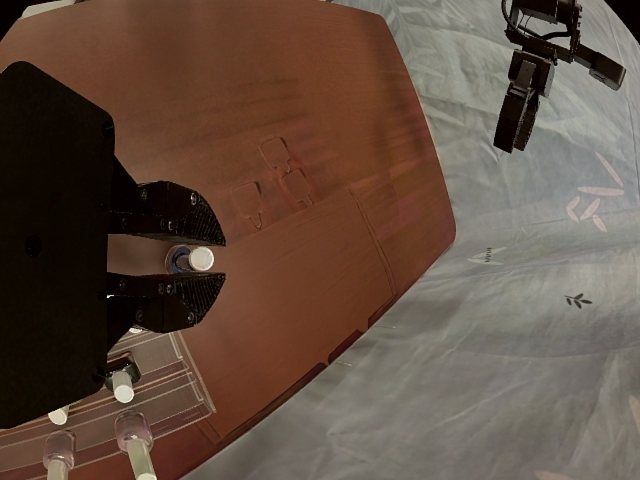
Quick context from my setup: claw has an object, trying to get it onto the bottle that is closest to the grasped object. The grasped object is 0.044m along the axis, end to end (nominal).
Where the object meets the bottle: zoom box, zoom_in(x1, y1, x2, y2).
zoom_in(150, 210, 250, 310)
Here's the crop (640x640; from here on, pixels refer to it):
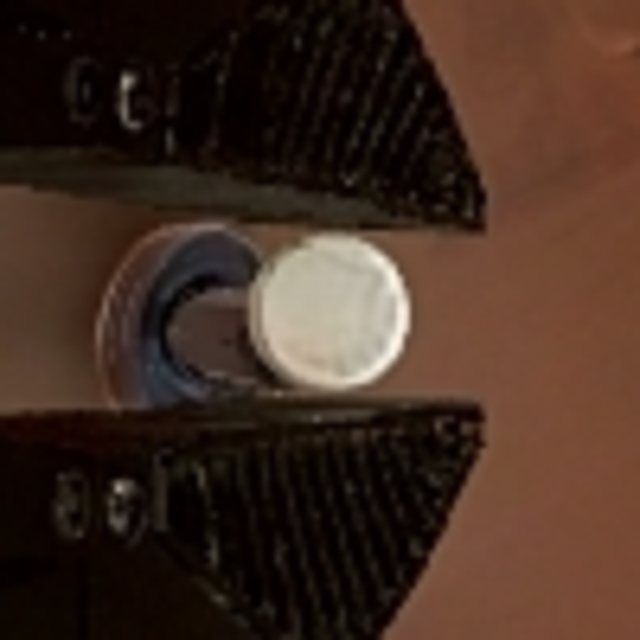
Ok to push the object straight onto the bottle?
Not yet. Tilt the object's rear end 14.9° to the far side, pivoting on its leading end. Shift the object 4 mm toward the bottom of the picture and 3 mm to the far side. Then push it straight on.
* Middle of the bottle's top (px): (283, 341)
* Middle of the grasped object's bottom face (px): (320, 313)
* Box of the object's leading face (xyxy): [247, 239, 392, 388]
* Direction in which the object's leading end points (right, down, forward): [-0.42, 0.06, 0.91]
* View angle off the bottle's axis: 15.5°
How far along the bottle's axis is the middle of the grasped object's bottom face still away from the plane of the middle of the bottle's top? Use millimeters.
Hard to tell from this far: roughly 8 to 35 mm. A closer look would settle it.
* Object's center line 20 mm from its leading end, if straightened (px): (372, 316)
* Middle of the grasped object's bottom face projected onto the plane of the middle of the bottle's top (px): (266, 310)
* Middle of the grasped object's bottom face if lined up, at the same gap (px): (338, 347)
